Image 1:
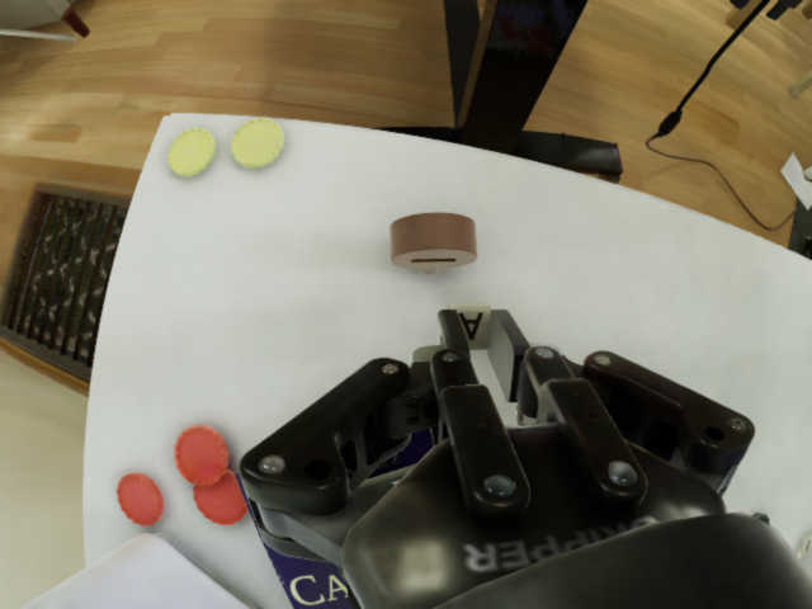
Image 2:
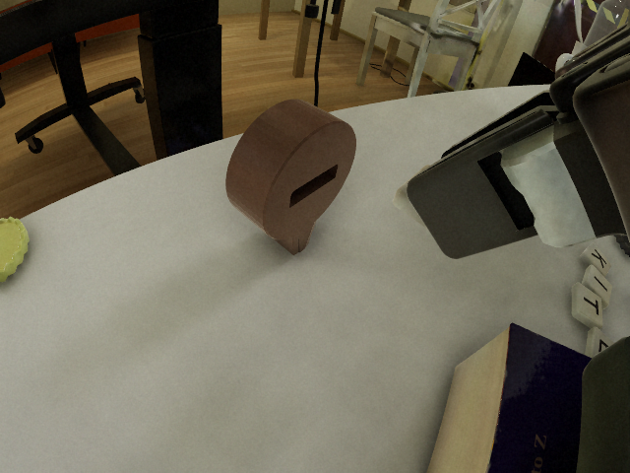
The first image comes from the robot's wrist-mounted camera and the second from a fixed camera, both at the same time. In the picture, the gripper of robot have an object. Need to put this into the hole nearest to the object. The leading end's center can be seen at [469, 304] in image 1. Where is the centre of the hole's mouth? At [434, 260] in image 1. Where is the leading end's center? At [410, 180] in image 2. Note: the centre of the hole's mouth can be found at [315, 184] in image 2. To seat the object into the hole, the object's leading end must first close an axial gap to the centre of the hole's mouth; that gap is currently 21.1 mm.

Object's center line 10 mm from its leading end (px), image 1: [470, 327]
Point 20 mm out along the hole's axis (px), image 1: [435, 305]
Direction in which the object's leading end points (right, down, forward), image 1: [-0.02, -0.99, 0.14]
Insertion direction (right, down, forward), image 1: [-0.03, -0.99, 0.13]
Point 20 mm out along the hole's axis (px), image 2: [372, 224]
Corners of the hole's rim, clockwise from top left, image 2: [291, 192], [338, 163], [335, 177], [289, 208]
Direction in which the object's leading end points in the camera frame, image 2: [-0.74, -0.57, 0.36]
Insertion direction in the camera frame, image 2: [-0.75, -0.57, 0.34]
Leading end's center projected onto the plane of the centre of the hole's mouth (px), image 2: [349, 143]
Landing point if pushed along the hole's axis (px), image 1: [466, 255]
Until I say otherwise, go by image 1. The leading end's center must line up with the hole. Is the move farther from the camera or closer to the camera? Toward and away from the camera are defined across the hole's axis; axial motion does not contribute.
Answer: Farther
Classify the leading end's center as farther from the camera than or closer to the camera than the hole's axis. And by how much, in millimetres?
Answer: 6.8 mm closer
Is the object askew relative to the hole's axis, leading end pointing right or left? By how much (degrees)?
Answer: 1 degree right
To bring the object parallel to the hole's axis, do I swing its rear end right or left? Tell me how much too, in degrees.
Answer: 1 degree right
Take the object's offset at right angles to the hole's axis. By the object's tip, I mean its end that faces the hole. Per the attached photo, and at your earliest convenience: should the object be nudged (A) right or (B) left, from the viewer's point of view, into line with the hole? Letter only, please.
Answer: B
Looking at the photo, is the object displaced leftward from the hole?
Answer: No
